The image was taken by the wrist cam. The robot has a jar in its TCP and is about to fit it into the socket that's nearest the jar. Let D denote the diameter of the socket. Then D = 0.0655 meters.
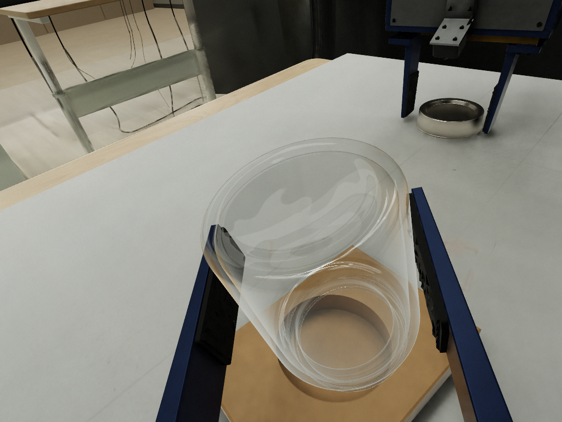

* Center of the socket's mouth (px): (332, 341)
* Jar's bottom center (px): (348, 332)
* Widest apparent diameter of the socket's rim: 117 px
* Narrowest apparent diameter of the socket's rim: 106 px
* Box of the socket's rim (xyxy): [276, 294, 391, 402]
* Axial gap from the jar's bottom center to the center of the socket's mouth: 12.4 mm
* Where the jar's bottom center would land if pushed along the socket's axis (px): (347, 344)
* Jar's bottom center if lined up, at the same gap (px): (331, 329)
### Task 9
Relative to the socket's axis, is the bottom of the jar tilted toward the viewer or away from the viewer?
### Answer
Away
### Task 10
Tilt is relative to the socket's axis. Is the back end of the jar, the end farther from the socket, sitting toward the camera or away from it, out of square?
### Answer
Toward the camera
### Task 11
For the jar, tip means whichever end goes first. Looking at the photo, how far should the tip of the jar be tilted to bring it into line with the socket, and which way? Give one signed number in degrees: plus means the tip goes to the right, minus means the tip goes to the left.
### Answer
-11°
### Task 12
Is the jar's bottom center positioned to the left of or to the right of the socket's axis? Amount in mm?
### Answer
8.7 mm right
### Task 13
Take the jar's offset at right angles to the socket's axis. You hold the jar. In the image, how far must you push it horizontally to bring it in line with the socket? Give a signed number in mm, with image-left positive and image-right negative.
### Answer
+8.7 mm
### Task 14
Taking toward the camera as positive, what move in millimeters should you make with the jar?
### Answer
-1.6 mm
